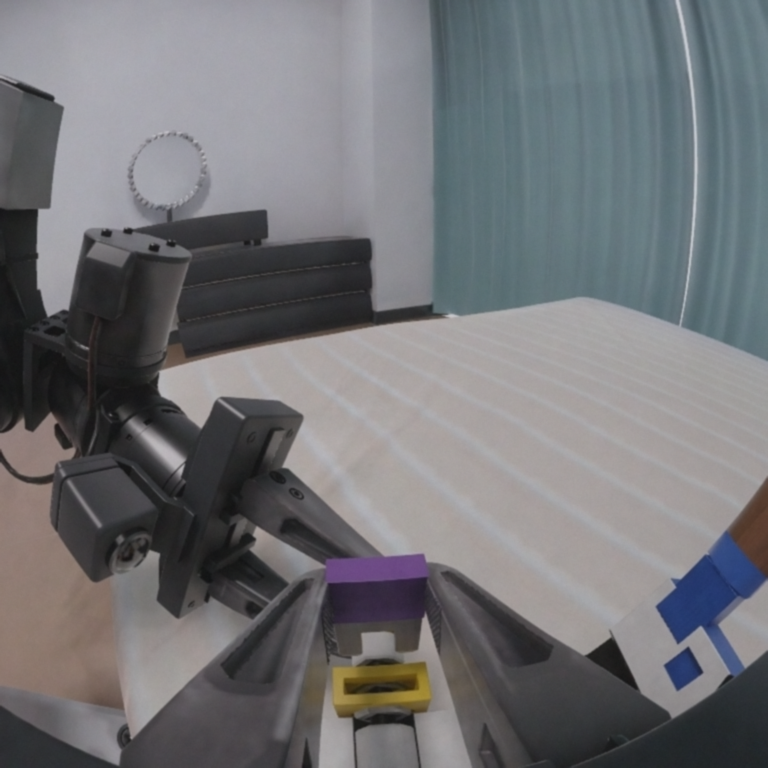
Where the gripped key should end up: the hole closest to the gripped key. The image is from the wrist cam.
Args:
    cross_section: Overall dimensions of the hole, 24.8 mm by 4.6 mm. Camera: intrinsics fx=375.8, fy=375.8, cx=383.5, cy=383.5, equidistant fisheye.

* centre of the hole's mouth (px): (380, 684)
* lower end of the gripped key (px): (378, 652)
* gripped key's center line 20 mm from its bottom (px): (377, 619)
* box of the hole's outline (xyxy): [343, 673, 419, 694]
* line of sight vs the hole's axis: 19 degrees
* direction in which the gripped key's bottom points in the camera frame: [0.00, 0.94, 0.35]
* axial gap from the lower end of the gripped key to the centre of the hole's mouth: 14.9 mm
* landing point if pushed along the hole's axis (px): (379, 668)

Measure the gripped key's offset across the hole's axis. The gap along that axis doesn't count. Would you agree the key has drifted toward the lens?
No

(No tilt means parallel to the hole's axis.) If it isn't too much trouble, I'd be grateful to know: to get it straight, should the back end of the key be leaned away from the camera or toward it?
Toward

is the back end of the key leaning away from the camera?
yes
